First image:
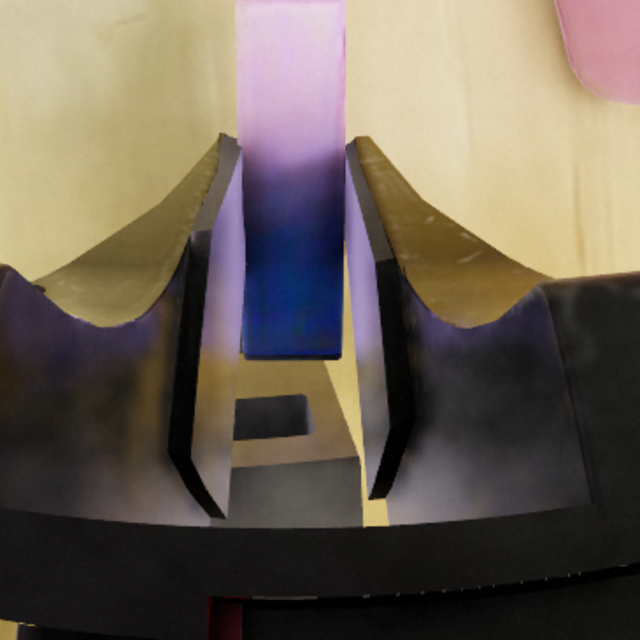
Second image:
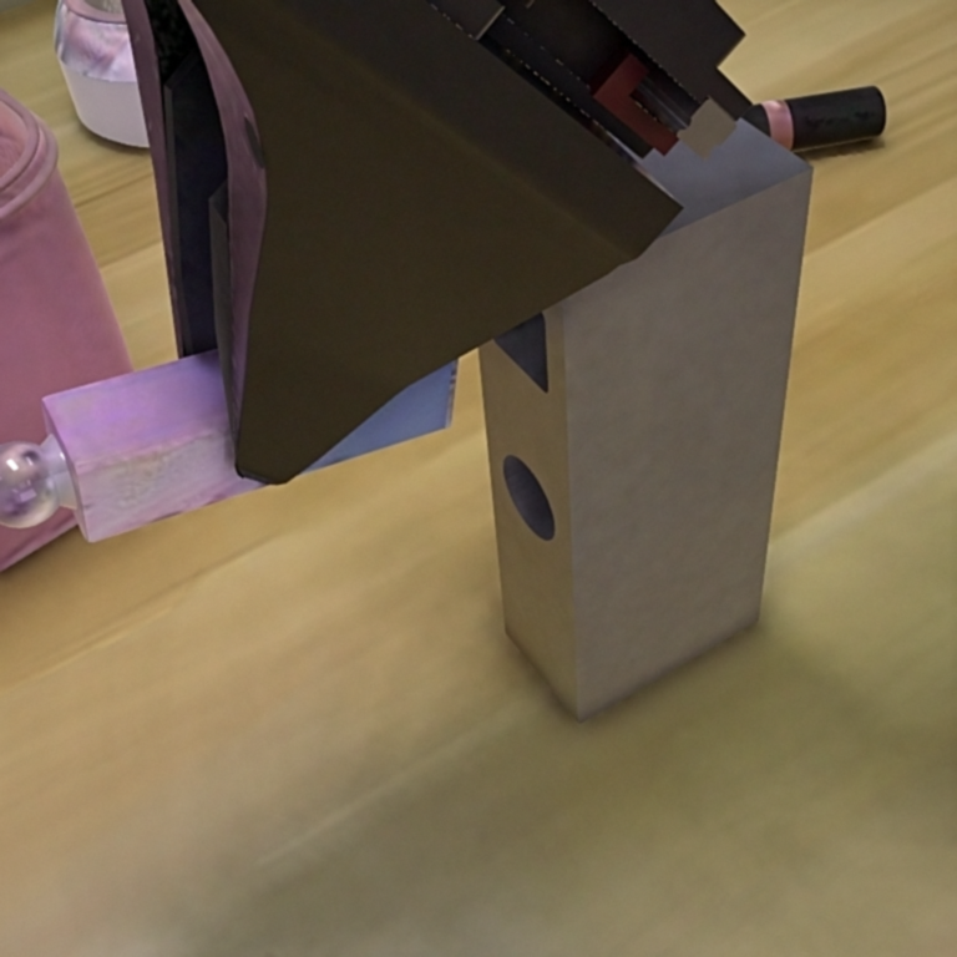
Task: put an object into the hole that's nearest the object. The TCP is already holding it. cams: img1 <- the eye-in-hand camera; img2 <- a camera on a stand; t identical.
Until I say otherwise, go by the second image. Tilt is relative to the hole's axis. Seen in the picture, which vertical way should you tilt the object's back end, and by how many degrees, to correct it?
Down, 7°
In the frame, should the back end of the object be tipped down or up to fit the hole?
down
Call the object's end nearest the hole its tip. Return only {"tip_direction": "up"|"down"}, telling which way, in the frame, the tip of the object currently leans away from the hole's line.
{"tip_direction": "down"}
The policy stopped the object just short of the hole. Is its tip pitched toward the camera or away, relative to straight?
Its tip is pitched away from the camera.
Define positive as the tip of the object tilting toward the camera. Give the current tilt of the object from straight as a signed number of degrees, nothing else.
-4
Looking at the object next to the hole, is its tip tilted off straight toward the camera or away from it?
Its tip is tilted off away from the camera.
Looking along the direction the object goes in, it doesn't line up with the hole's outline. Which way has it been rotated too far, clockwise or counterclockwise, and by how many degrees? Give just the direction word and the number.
clockwise 5
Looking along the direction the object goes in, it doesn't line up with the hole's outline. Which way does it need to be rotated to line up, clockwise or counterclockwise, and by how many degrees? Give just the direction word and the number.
counterclockwise 5
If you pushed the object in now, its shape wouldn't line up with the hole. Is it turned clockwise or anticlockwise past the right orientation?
It's turned clockwise past it.
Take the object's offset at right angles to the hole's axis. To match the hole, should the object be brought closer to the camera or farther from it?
Closer
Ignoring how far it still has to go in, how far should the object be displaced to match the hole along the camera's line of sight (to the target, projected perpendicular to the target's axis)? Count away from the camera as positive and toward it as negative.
-9.6 mm
